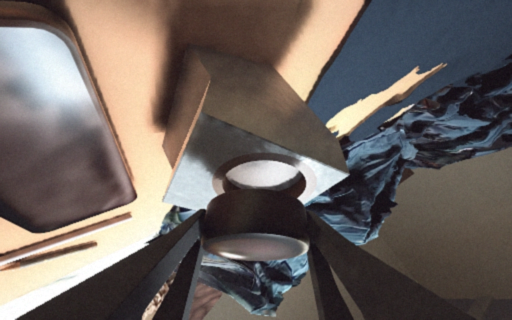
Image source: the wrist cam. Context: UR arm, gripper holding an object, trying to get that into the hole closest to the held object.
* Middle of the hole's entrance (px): (264, 187)
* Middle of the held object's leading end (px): (256, 211)
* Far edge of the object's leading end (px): (256, 228)
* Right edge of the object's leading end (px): (304, 212)
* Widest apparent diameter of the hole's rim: 84 px
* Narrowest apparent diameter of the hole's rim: 46 px
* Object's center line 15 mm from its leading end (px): (255, 239)
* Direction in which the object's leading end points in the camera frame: [0.02, -0.80, 0.60]
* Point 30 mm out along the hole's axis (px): (264, 232)

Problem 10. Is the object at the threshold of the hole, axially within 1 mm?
No
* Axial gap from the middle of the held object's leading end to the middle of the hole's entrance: 22.0 mm
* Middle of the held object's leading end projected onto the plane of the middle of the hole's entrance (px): (256, 179)

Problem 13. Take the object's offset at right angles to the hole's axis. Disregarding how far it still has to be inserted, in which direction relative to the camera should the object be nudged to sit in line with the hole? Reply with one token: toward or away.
away

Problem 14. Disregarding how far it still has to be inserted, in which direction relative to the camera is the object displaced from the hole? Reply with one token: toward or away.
toward

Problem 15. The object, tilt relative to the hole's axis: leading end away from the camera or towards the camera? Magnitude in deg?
3° towards

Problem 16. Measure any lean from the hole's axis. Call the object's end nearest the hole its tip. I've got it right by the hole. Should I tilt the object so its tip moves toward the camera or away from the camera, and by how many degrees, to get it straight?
Tip away from the camera, 3°
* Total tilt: 4°
